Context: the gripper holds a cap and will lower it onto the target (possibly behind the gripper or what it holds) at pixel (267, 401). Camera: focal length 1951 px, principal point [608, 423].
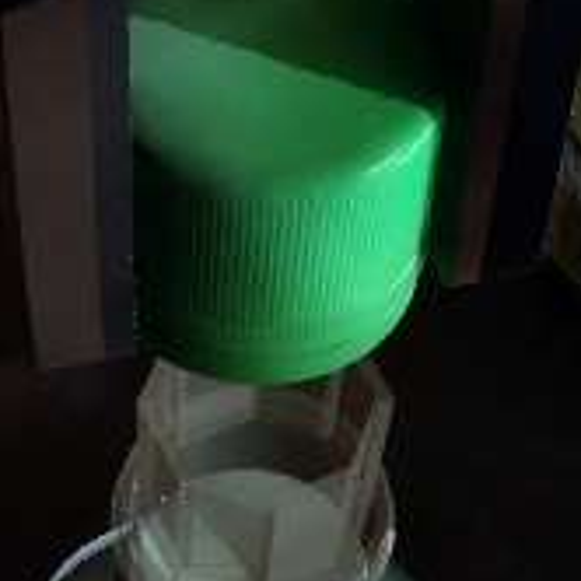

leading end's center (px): [256, 253]
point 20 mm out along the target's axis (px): [282, 263]
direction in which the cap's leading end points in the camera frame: [-0.18, 0.54, 0.82]
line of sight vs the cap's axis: 38 deg
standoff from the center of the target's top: 12.5 mm
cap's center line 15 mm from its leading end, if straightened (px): [267, 134]
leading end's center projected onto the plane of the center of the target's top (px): [249, 338]
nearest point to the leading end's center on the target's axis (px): [276, 318]

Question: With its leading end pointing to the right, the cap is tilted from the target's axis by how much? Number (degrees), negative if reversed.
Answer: 1

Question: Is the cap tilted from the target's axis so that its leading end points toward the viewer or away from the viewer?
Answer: toward

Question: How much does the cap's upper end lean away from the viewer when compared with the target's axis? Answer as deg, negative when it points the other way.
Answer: 4

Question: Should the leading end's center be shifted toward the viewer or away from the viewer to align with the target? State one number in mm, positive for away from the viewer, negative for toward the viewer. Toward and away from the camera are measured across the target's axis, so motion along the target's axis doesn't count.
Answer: -5.8

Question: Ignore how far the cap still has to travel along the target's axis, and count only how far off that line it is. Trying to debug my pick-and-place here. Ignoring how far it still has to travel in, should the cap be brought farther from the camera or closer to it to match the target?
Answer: Closer
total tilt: 4 deg
